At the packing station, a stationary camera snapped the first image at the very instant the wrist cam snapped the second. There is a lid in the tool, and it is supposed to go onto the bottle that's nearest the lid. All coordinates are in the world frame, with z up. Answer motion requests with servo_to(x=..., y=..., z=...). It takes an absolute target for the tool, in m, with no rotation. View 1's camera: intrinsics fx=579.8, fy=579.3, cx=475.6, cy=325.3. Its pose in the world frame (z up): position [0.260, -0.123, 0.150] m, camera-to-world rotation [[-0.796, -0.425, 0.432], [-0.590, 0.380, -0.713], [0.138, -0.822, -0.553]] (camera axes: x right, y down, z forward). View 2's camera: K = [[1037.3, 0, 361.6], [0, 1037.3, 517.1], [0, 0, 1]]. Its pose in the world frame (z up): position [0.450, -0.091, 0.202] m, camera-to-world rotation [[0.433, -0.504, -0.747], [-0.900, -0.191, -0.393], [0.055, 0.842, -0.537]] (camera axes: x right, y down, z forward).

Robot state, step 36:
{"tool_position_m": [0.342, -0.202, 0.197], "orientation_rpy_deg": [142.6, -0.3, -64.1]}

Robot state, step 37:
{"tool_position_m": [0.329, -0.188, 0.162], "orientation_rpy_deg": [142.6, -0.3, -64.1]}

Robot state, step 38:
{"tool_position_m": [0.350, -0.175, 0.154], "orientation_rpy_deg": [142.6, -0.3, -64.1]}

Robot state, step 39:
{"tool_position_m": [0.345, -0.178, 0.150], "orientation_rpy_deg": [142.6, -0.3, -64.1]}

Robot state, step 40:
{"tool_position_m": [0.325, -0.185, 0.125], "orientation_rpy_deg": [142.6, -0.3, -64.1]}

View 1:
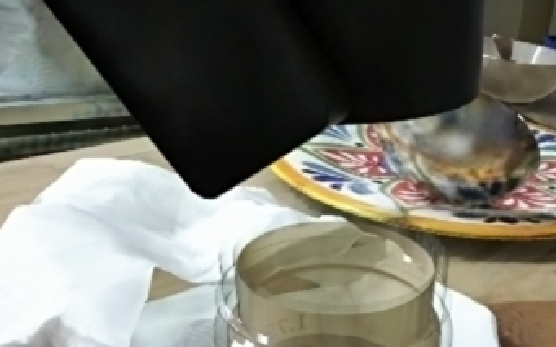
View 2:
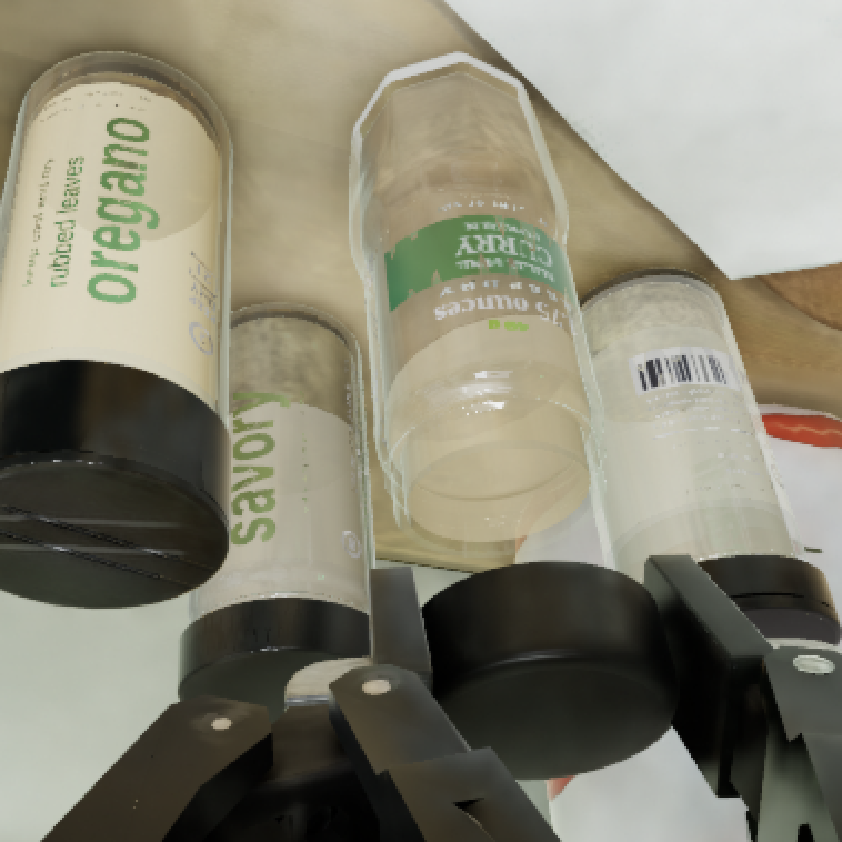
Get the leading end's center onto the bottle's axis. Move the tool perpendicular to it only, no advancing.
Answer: servo_to(x=0.324, y=-0.184, z=0.125)
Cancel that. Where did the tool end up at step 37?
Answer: [0.329, -0.188, 0.162]
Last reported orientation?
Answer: [142.6, -0.3, -64.1]
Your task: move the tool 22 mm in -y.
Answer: servo_to(x=0.325, y=-0.207, z=0.125)
